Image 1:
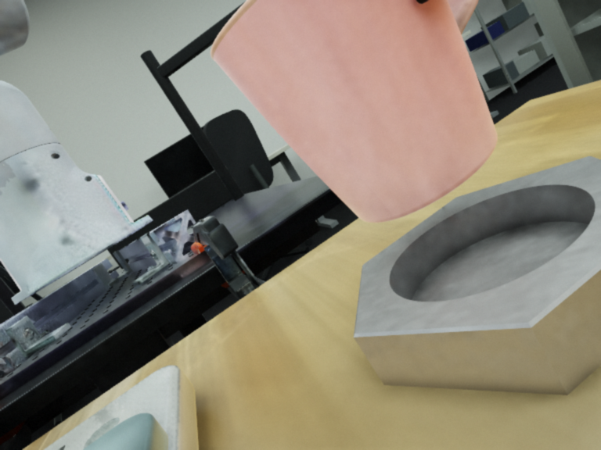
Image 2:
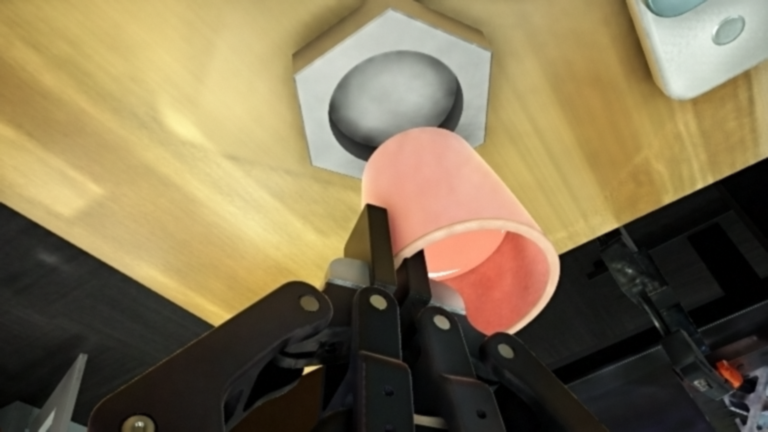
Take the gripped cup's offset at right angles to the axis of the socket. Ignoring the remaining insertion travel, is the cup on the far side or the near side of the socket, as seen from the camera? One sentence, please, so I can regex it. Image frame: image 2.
It is on the far side.

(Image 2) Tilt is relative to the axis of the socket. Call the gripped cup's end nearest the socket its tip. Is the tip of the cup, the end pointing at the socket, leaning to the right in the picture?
No

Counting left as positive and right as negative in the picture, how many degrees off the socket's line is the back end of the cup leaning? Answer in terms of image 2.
-4.0°

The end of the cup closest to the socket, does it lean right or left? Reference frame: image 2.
It leans left.

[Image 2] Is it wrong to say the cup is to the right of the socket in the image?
No

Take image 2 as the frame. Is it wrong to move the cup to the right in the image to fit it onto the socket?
Yes

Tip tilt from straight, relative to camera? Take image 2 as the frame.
3.5° away from the camera.

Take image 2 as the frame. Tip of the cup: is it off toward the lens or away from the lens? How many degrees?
Away from the lens, 3.5°

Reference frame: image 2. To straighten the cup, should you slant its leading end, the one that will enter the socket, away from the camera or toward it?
toward
